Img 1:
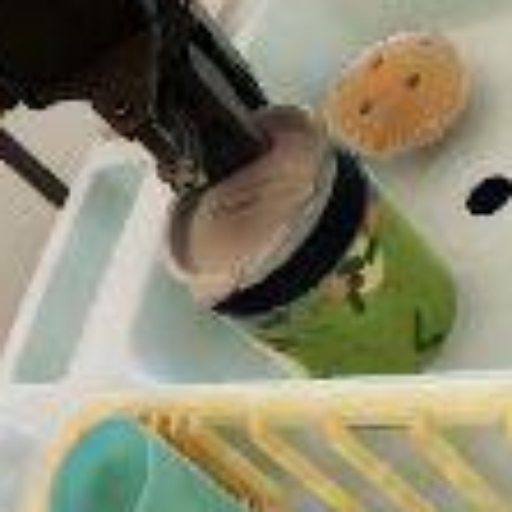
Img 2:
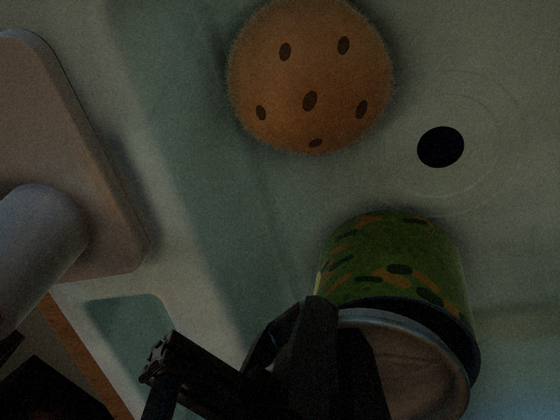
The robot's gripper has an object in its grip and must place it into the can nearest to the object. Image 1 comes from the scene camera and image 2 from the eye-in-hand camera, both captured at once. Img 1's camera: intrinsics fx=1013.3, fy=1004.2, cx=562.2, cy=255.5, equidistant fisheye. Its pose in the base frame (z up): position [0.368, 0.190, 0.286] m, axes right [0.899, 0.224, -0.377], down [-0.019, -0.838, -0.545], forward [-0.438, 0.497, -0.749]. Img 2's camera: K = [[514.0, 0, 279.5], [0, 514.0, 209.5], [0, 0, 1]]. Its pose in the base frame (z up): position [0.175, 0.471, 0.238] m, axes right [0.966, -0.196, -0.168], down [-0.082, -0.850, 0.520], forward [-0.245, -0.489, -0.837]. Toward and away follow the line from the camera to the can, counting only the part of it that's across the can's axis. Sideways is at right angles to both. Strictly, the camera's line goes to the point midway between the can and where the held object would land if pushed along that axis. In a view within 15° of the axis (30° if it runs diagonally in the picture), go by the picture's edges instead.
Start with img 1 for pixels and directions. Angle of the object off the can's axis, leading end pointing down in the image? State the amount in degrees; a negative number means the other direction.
-3
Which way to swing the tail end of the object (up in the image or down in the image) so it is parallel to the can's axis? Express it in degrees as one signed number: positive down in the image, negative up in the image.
-3
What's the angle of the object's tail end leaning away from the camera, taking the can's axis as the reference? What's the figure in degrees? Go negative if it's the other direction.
1
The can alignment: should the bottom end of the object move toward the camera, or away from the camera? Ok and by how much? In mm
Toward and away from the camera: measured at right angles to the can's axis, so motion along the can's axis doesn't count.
toward, 7.2 mm
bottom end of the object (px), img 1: [257, 208]
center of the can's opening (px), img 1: [280, 228]
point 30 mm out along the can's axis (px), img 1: [220, 168]
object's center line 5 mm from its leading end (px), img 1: [247, 199]
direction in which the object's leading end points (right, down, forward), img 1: [0.43, 0.51, 0.74]
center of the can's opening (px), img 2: [389, 361]
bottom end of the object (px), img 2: [370, 368]
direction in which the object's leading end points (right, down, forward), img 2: [0.21, -0.55, 0.81]
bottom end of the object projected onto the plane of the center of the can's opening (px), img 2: [371, 355]
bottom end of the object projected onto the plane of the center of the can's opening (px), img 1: [269, 219]
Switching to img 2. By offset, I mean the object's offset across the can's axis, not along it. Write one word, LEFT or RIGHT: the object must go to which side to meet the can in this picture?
RIGHT
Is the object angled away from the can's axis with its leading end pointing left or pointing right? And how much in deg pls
right, 3°
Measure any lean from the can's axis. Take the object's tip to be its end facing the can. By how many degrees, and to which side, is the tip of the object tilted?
3° to the right
